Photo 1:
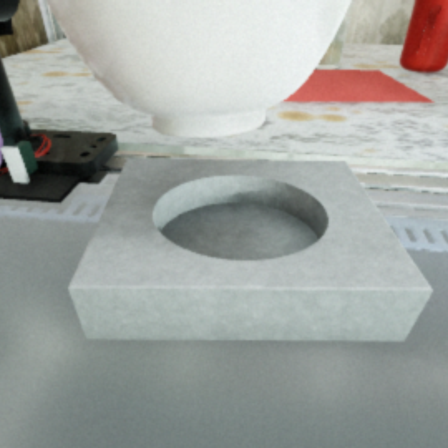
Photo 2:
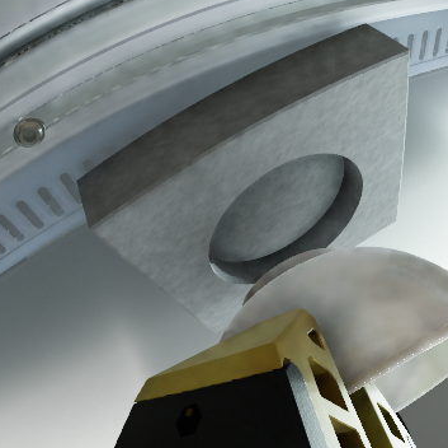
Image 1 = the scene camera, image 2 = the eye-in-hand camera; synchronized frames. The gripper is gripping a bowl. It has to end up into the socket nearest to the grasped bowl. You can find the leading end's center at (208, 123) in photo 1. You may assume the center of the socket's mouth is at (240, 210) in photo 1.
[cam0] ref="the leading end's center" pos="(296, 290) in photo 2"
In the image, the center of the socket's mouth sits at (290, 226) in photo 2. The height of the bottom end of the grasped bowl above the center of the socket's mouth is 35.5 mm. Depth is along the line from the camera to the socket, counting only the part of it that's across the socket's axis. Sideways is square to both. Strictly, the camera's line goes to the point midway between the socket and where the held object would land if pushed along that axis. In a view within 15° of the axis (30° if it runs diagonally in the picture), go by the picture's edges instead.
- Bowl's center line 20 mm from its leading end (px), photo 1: (205, 67)
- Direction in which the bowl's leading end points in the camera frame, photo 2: [-0.42, -0.76, 0.49]
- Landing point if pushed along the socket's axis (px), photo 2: (256, 230)
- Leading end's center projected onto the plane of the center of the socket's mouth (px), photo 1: (208, 199)
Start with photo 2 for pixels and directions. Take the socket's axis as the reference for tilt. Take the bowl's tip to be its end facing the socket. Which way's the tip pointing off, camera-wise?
Away from the camera.
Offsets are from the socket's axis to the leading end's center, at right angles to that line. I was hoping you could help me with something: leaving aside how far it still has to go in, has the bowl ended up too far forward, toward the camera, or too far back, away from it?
forward
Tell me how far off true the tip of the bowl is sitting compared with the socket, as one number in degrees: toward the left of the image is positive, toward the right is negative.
-3°
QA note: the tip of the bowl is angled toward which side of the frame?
Right
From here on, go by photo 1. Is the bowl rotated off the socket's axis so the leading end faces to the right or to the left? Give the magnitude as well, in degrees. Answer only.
3° right
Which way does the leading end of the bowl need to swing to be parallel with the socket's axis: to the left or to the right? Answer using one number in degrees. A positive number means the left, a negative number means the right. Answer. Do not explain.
3
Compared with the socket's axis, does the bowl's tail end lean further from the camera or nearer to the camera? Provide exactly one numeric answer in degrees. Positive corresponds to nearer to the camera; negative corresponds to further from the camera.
-3
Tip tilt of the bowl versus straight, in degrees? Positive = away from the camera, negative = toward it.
-3°
